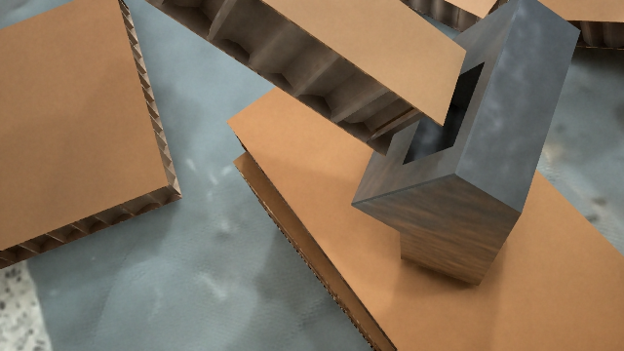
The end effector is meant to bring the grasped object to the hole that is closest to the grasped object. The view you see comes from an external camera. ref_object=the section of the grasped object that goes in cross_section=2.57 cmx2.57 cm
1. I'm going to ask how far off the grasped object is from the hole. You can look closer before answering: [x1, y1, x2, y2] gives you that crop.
[270, 0, 580, 310]
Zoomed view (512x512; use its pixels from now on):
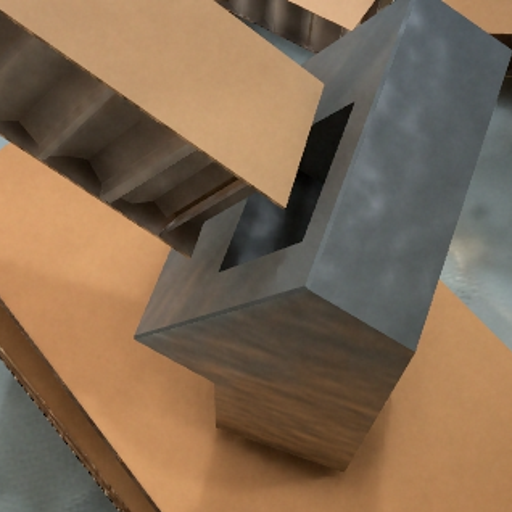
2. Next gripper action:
Tilt the grasped object's tail end 3° down in the image and 2° away from the camera, pivoting on its leading end. Roll it 9° clockwise, as seen from its tail end. Then slide it straight in.
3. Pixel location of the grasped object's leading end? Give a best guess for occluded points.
(254, 174)
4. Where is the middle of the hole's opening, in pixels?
(283, 191)
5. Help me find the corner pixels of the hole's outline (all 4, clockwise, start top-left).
(267, 149), (355, 100), (302, 241), (218, 272)
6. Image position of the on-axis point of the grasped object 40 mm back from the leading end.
(59, 37)
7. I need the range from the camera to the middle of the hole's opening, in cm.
16.8 cm
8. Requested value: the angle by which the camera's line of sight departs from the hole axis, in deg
69°
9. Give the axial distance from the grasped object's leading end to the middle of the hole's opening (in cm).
0.58 cm
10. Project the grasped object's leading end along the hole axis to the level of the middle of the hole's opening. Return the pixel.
(282, 191)
